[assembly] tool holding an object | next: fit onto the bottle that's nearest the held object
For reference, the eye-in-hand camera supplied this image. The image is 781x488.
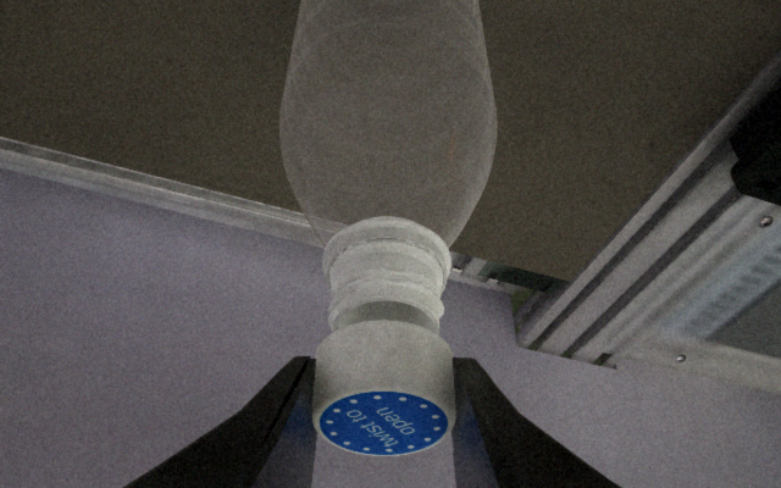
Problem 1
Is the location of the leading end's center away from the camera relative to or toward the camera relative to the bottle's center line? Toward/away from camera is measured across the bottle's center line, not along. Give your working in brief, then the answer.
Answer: Leading end at (384, 361), bottle at (385, 330)
Gap along the axis ≈ 9.6 mm
Pushed straight on, it lands at (384, 325)
Its miss has a component of 5.1 px toward the camera
Scale that way ≈ 2.52 px/mm
Offset = 5.1 / 2.52 = 2.0 mm
So: toward
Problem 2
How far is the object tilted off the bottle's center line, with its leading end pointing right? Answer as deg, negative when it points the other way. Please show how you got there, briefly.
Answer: Leading end at (384, 361)
10 mm back along its center line: (383, 401)
If it were straight, that would be at (383, 402)
The difference has a component of 0.3 px right
At about 4.76 px/mm, that's 0.3 / 4.76 = 0.1 mm
Its rear end leans asin(0.1 / 10) = 1° that way, so its leading end points left
So: -1
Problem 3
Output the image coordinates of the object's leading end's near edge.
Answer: (385, 319)
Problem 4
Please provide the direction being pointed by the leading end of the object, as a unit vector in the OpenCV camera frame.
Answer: [0.00, -0.73, 0.69]
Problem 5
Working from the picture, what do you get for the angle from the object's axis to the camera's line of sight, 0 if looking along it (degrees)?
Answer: 56
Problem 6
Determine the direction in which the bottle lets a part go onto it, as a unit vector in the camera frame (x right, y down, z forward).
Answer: [0.01, -0.74, 0.67]
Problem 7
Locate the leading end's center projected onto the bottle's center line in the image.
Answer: (385, 366)
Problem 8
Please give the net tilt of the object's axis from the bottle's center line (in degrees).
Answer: 1
